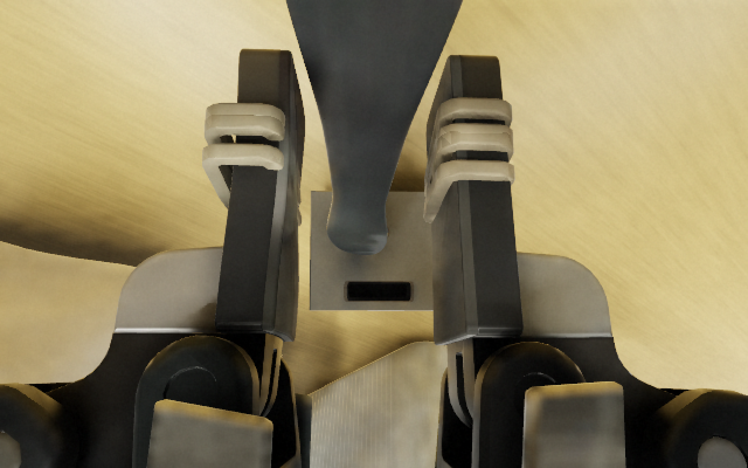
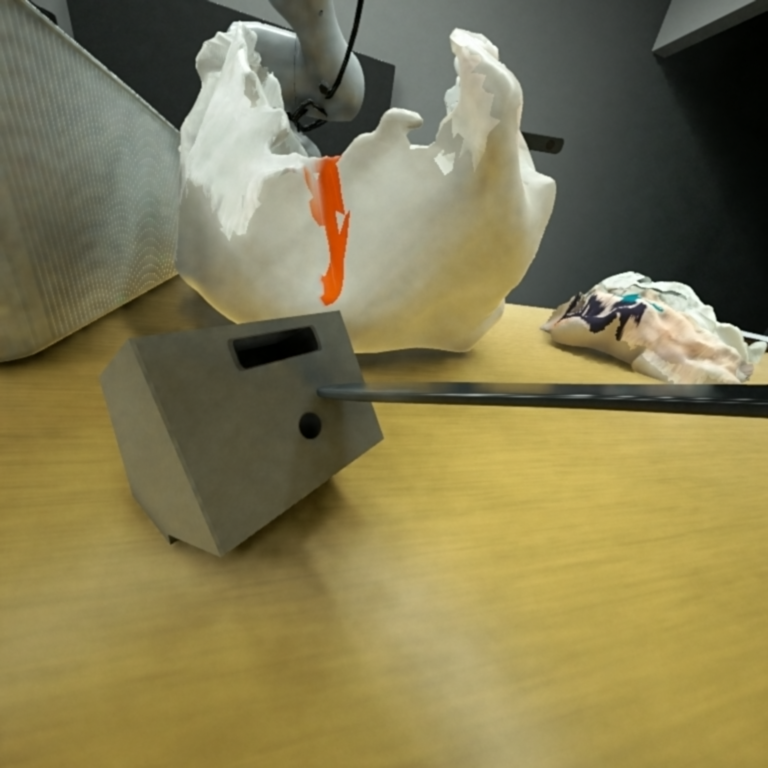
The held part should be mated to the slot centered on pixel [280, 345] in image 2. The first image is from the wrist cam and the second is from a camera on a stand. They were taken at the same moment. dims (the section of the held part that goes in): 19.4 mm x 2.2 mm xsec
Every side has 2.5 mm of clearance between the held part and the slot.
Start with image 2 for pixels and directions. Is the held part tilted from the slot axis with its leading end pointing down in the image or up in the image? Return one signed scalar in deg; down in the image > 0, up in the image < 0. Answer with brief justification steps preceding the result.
Leading end at (325, 389)
50 mm back along its center line: (505, 393)
If it were straight, that would be at (497, 341)
The difference has a component of 50.8 px down in the image
At about 5.35 px/mm, that's 50.8 / 5.35 = 9.5 mm
Its rear end leans asin(9.5 / 50) = 11° that way, so its leading end points up in the image
Answer: -11
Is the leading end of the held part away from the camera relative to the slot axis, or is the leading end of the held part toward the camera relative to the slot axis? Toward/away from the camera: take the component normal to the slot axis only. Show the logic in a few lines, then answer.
Leading end at (325, 389), slot at (280, 345)
Gap along the axis ≈ 0.5 mm
Pushed straight in, it lands at (323, 389)
Its miss has a component of 23.1 px away from the camera
Scale that way ≈ 2.97 px/mm
Offset = 23.1 / 2.97 = 7.8 mm
Answer: Away
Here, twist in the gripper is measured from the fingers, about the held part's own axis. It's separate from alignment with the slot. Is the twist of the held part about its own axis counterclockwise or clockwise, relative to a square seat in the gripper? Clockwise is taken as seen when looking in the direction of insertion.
Clockwise
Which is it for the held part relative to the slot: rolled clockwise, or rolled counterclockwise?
Clockwise
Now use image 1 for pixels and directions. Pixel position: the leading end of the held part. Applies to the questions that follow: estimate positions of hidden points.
(356, 251)
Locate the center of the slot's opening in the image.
(378, 291)
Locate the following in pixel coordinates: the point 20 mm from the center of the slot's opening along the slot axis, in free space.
(380, 295)
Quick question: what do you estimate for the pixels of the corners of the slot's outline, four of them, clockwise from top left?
(346, 281), (410, 282), (410, 301), (346, 300)
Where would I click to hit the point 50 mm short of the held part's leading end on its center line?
(358, 213)
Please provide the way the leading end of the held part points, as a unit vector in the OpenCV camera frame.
[-0.05, 0.25, 0.97]
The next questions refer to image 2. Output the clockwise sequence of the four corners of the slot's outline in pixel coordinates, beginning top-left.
(230, 340), (311, 326), (319, 349), (242, 369)
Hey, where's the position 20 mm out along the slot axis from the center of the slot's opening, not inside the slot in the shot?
(329, 321)
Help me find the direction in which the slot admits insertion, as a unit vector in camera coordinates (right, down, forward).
[-0.75, 0.19, 0.63]
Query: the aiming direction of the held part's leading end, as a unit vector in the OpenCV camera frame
[-0.78, 0.00, 0.62]
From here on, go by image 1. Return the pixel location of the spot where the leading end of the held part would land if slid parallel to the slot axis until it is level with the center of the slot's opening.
(356, 251)
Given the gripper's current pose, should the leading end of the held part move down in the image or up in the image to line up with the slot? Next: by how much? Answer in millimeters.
Down, 15.0 mm
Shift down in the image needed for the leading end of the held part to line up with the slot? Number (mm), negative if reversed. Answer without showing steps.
15.0
